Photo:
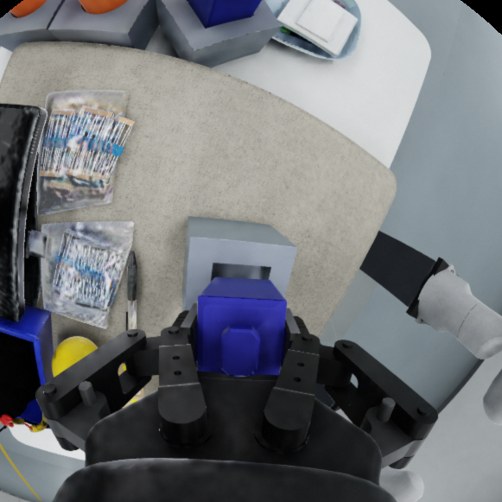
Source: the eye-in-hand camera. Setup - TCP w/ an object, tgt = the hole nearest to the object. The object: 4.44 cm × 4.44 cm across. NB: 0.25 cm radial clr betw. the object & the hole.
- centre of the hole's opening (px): (238, 291)
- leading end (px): (241, 305)
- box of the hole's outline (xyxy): [206, 262, 271, 316]
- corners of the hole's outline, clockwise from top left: (212, 262), (271, 266), (260, 316), (206, 315)
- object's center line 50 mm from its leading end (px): (240, 324)
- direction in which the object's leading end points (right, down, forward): [0.01, -0.21, 0.98]
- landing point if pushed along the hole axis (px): (237, 295)
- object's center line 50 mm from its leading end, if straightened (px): (258, 346)
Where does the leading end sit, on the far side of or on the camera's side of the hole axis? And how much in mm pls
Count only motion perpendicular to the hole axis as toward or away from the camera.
far side, 3.3 mm
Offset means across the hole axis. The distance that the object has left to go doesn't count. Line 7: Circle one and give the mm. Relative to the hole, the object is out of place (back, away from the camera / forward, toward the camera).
Back, away from the camera, 3.3 mm
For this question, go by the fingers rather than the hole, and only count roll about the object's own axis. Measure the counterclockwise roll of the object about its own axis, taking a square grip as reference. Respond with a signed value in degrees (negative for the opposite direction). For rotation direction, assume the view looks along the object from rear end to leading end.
-0.3
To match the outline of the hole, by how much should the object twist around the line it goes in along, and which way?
Clockwise, 4.4°.
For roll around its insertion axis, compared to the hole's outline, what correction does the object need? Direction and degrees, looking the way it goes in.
Clockwise 4.4°
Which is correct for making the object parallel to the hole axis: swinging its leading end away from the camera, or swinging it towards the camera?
towards
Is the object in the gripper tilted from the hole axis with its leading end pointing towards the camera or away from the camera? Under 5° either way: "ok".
away
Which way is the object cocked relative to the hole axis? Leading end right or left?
right
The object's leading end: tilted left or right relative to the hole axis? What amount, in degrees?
right, 5.2°
